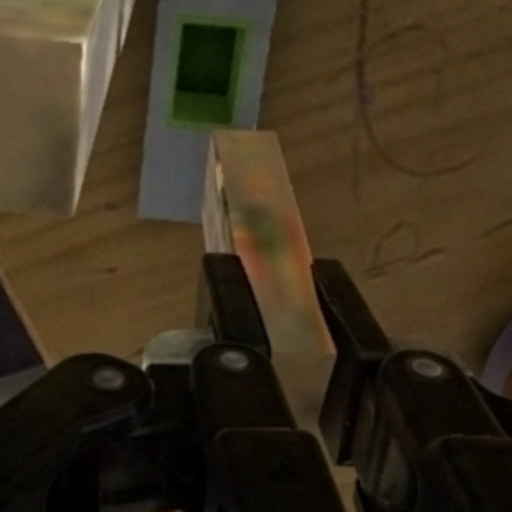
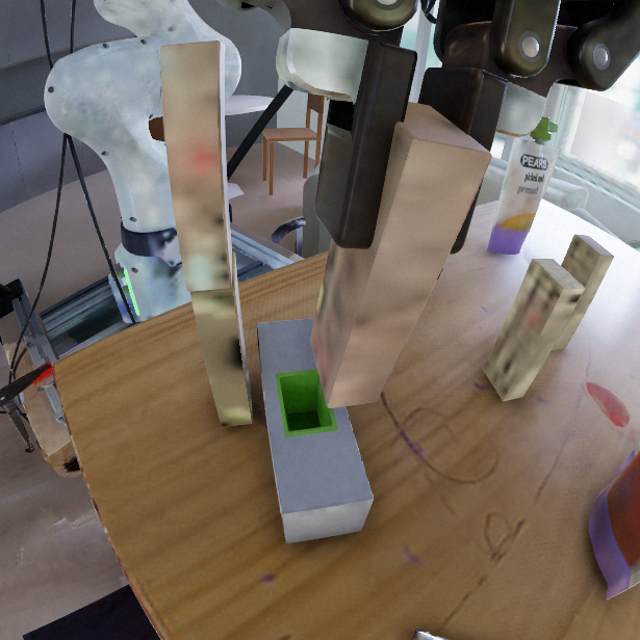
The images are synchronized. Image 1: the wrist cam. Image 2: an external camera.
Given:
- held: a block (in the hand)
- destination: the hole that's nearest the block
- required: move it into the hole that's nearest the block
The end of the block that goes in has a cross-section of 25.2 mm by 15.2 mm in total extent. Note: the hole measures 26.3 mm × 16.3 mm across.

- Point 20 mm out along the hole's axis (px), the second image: (305, 363)
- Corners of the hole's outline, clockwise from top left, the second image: (279, 377), (319, 373), (333, 425), (288, 431)
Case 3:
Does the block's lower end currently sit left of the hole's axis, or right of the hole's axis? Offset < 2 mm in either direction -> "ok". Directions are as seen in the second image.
Right
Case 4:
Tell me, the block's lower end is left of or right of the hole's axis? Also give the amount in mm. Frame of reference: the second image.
Right, 11.7 mm
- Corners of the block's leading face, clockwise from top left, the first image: (211, 127), (275, 129), (261, 218), (201, 216)
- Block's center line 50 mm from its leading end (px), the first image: (262, 311)
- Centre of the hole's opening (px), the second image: (304, 400)
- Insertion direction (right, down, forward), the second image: [-0.09, 0.74, 0.66]
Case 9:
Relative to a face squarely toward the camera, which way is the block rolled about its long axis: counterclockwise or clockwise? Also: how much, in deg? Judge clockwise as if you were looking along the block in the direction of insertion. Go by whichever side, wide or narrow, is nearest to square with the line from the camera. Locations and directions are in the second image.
Counterclockwise, 29°
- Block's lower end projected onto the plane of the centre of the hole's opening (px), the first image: (231, 129)
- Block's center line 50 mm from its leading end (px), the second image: (387, 231)
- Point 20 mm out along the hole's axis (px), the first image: (209, 99)
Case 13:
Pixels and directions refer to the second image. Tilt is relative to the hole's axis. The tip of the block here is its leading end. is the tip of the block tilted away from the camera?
yes
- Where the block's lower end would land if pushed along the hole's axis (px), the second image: (334, 428)
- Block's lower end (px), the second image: (342, 370)
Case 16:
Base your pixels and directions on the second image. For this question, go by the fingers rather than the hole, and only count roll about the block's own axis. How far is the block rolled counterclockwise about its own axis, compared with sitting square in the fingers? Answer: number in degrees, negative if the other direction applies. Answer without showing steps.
2
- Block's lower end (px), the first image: (237, 174)
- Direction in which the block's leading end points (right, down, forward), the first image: [0.03, -0.61, 0.79]
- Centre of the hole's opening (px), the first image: (207, 75)
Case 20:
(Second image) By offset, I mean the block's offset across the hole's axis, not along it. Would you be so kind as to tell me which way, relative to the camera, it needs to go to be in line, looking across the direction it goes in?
Away from the camera
